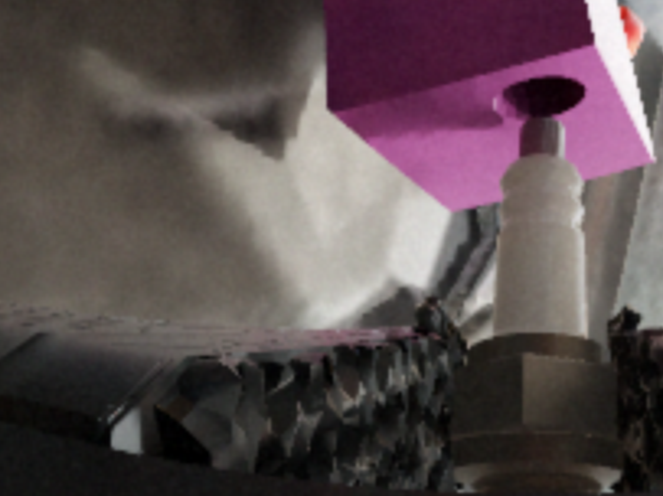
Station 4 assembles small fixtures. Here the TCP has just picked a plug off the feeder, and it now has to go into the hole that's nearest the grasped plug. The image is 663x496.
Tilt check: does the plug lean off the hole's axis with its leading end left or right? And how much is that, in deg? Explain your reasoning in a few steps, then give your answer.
Leading end at (542, 126)
30 mm back along its center line: (539, 340)
If it were straight, that would be at (581, 346)
The difference has a component of 40.0 px left
At about 8.71 px/mm, that's 40.0 / 8.71 = 4.6 mm
Its back end leans asin(4.6 / 30) = 9° that way, so its leading end points right
Final answer: Right, 9 degrees
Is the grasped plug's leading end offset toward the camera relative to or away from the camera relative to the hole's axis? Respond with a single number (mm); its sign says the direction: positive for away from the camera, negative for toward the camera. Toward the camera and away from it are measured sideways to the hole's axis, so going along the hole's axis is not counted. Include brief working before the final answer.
Leading end at (542, 126), hole at (539, 98)
Gap along the axis ≈ 1.9 mm
Pushed straight in, it lands at (540, 113)
Its miss has a component of 14.9 px away from the camera
Scale that way ≈ 3.33 px/mm
Offset = 14.9 / 3.33 = 4.5 mm
Final answer: 4.5
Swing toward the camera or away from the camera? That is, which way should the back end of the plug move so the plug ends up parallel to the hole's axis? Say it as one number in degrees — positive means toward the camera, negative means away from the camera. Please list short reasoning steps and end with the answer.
If it were straight, the plug would be seen about 65° from end-on
It's seen about 56° from end-on
Its back end leans 65 - 56 = 9° toward the camera, so its leading end points away from the camera
Final answer: -9
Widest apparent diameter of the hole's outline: 95 px
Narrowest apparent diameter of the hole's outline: 42 px
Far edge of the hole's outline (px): (543, 118)
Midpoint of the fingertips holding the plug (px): (534, 380)
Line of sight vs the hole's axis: 63 degrees
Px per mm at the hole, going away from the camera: 3.5
